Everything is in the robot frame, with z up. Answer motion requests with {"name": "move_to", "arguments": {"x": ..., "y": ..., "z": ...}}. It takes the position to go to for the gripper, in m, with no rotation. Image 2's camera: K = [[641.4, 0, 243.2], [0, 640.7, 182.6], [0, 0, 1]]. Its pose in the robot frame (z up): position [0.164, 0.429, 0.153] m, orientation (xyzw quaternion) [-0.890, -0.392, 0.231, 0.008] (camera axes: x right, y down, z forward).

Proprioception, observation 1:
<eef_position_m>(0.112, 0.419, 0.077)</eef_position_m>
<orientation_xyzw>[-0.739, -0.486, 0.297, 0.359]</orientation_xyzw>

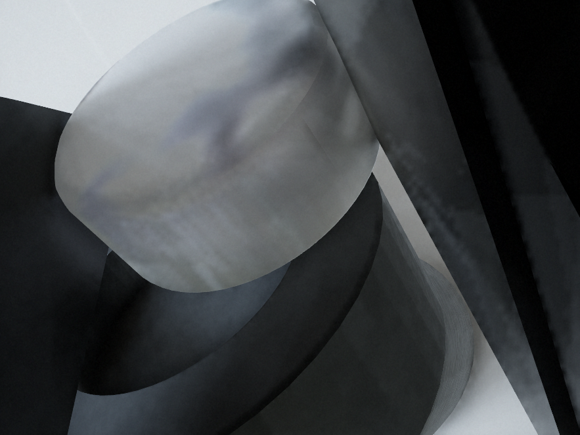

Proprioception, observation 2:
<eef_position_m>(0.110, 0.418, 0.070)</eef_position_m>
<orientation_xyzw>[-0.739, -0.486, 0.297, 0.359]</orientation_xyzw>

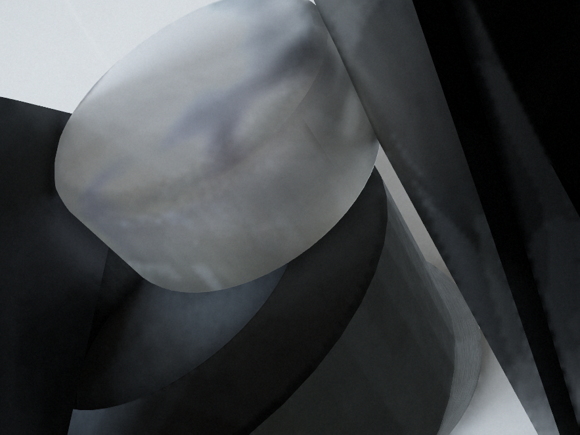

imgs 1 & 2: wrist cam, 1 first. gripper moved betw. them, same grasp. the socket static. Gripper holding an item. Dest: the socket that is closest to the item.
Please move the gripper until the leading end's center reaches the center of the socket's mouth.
{"name": "move_to", "arguments": {"x": 0.111, "y": 0.397, "z": 0.067}}

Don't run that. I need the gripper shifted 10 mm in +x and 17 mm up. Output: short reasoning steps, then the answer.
Now at (0.110, 0.418, 0.070)
Move by (0.010, 0.000, 0.017)
x: 0.110 + 0.010 = 0.120
y: 0.418 + 0.000 = 0.418
z: 0.070 + 0.017 = 0.087
So: {"name": "move_to", "arguments": {"x": 0.120, "y": 0.418, "z": 0.087}}

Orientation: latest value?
[-0.739, -0.486, 0.297, 0.359]
